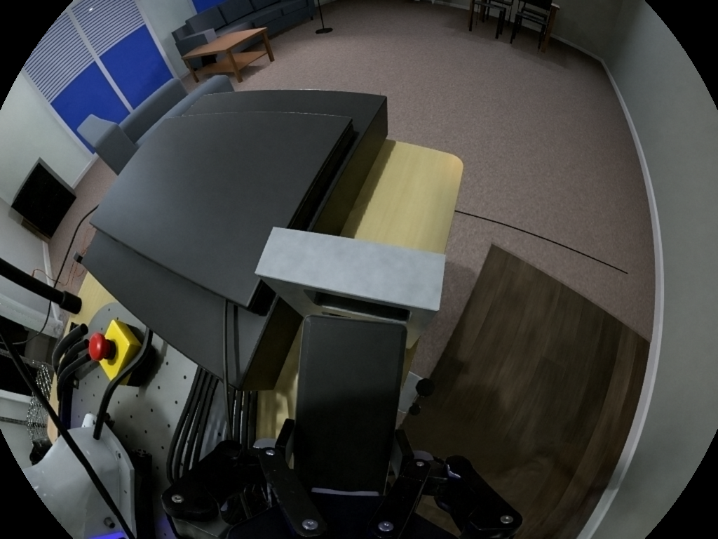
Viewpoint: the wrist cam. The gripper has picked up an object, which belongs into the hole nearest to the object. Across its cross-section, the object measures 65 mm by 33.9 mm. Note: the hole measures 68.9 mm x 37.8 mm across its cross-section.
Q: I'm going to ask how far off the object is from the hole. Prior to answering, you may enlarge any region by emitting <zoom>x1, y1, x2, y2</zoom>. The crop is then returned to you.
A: <zoom>170, 169, 540, 539</zoom>
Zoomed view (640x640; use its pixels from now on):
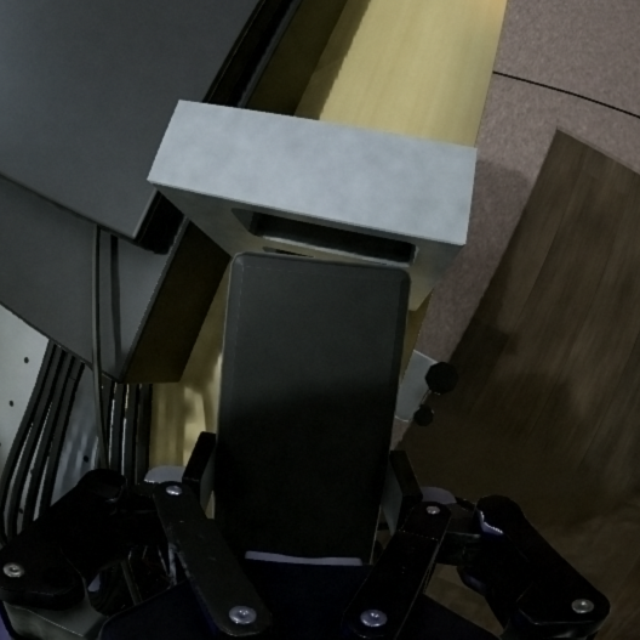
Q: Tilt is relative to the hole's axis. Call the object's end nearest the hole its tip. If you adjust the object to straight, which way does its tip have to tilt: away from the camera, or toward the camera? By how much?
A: Away from the camera, 13 degrees
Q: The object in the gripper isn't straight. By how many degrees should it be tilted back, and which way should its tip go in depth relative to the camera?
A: 13°, tip away from the camera
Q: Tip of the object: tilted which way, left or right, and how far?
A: 8° to the left
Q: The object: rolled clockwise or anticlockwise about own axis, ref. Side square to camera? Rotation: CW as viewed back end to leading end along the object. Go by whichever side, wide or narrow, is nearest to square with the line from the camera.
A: Clockwise
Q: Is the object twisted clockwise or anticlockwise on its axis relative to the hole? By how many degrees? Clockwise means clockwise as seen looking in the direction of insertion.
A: Clockwise, 11°
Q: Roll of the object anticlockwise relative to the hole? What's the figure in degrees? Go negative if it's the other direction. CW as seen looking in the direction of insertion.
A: -11
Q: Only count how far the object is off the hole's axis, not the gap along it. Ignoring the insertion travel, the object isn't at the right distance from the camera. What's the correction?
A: Bring it closer to the camera.
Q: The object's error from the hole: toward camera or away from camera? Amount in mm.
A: Away from camera, 3.0 mm.
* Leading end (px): (321, 258)
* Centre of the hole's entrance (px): (325, 240)
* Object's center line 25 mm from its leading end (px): (314, 323)
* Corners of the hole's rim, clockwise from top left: (226, 205), (420, 244), (411, 268), (251, 235)
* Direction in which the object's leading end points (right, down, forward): [0.10, -0.98, 0.16]
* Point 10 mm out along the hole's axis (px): (318, 265)
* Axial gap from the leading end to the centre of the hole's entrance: 6.6 mm
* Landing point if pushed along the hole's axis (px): (325, 242)
